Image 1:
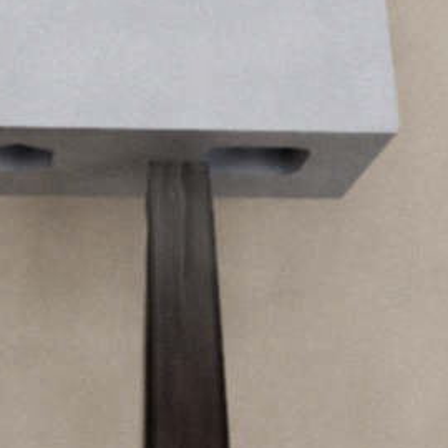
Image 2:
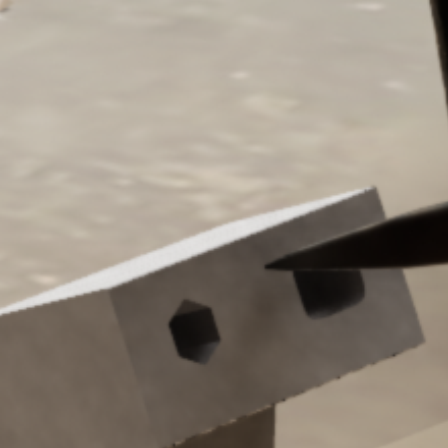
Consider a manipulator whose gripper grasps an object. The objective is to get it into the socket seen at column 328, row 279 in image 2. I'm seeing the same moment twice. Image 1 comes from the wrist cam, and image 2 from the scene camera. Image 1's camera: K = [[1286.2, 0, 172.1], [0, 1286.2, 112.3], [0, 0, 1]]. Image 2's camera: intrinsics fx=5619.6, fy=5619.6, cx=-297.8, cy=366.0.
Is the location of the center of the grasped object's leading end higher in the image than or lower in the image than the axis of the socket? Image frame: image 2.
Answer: Higher
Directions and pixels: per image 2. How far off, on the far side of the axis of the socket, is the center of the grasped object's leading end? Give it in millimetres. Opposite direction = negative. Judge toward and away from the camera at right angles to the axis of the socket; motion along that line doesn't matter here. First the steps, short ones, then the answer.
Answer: Image 2: leading end at [280, 260], socket at [328, 279]
Image 1: leading end at [178, 161], socket at [252, 161]
Let g be the gap along the axis, d the offset away from image 2's camera, and s the offset downward in image 2
s ≈ -3.3 mm
In image 2 it looks -4.7 mm out along the axis: 0.69 g + 0.73 d = -4.7
In image 1 it looks -6.5 mm across the axis (right is positive): 0.95 d - 0.32 s = -6.5
Solving: g = 1.6 mm, d = -8.0 mm
Final answer: -8.0
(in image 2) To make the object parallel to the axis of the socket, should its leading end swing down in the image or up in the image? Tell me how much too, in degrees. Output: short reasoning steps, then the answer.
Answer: Leading end at [280, 260]
20 mm back along its center line: [403, 239]
If it were straight, that would be at [402, 231]
The difference has a component of 8.9 px down in the image
At about 9.14 px/mm, that's 8.9 / 9.14 = 1.0 mm
Its tail end leans asin(1.0 / 20) = 3° that way, so its leading end points up in the image
Final answer: Down, 3°
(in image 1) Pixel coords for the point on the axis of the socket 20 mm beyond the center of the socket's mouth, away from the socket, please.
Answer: [266, 377]
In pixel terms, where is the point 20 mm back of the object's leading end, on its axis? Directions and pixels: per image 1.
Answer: [183, 391]
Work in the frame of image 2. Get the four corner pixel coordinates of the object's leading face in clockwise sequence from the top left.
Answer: [262, 262], [296, 248], [299, 259], [265, 272]
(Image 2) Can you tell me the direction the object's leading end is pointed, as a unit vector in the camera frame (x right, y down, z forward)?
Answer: [-0.59, 0.10, 0.80]
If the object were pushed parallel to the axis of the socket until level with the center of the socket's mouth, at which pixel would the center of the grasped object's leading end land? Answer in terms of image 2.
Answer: [271, 263]
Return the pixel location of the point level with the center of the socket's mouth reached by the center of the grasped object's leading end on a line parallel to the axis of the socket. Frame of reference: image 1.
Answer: [177, 144]
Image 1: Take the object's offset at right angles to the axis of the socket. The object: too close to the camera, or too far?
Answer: Too close
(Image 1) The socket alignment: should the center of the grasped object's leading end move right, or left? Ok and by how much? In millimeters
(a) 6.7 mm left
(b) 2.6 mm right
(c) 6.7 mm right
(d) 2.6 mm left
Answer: c
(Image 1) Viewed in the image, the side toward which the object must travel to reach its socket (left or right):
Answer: Right
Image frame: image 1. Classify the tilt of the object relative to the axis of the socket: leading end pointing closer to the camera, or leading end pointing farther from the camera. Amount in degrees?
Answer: Closer, 3°
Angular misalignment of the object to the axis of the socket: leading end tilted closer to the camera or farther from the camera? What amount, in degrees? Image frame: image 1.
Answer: Closer, 3°
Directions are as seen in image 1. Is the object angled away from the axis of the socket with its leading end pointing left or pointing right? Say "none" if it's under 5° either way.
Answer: none
